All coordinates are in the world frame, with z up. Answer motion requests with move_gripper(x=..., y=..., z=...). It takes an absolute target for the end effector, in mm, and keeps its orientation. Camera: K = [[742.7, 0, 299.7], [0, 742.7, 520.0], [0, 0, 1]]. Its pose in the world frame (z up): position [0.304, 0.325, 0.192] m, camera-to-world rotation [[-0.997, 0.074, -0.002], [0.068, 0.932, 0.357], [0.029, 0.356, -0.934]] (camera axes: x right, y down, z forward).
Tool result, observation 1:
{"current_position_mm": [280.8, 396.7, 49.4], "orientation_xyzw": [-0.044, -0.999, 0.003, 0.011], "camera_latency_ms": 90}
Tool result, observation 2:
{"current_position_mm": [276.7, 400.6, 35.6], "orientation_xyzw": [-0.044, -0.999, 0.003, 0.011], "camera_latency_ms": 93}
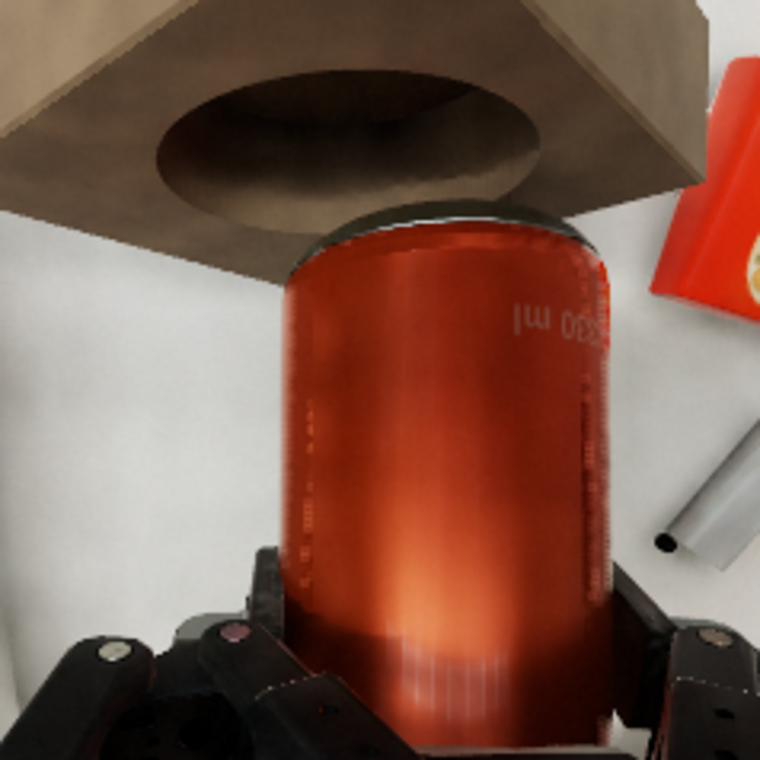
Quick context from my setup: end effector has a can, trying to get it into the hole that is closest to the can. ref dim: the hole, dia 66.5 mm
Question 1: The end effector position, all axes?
[276.7, 400.6, 35.6]
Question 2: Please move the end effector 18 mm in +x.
move_gripper(x=294.7, y=400.6, z=35.6)
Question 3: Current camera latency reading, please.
93 ms
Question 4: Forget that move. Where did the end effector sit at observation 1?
[280.8, 396.7, 49.4]
